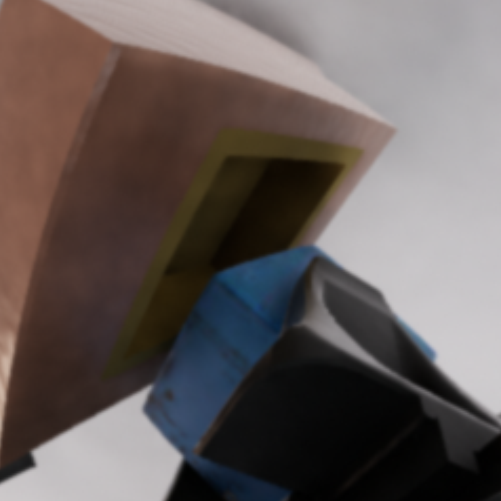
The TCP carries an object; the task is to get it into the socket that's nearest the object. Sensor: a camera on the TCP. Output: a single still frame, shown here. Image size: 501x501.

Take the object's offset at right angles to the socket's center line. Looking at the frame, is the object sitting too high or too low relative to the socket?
Too low
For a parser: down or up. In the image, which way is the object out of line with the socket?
down
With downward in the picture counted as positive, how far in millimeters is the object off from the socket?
+15.5 mm
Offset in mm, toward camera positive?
-21.8 mm
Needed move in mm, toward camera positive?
21.8 mm
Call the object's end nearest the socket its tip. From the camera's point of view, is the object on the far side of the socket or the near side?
The far side
